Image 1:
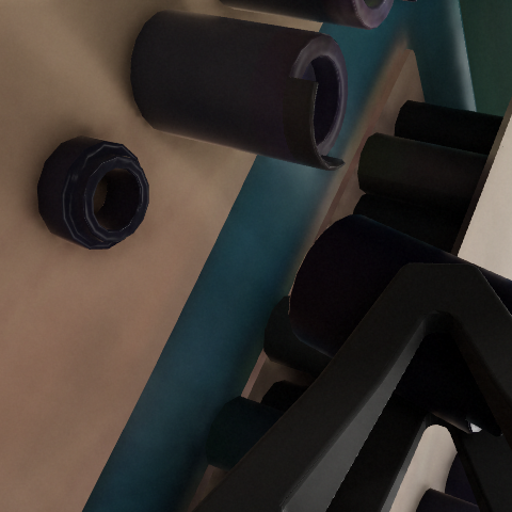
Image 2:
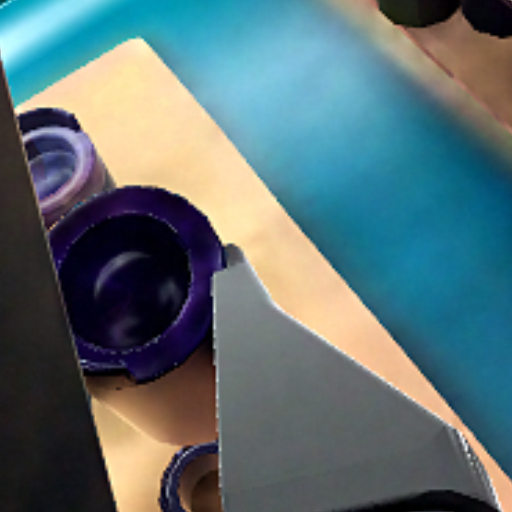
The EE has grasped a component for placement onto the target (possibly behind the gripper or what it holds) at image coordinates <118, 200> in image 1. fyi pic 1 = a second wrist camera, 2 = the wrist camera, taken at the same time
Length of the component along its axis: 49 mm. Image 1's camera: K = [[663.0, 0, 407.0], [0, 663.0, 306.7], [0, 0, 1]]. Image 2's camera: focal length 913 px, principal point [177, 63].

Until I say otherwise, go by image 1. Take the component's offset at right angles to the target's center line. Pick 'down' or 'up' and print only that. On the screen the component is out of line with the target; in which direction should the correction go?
up
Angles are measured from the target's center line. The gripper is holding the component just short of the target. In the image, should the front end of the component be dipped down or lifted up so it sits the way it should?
down
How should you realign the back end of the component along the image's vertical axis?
Tilt it up
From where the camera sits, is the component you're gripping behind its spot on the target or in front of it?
Behind
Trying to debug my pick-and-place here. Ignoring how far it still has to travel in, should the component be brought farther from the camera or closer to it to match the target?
Closer
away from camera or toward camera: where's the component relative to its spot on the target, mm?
away from camera, 10.5 mm
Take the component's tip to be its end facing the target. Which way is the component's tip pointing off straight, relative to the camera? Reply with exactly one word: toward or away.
away
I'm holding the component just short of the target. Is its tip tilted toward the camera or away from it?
Away from the camera.
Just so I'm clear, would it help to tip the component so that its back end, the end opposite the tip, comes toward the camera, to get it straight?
No
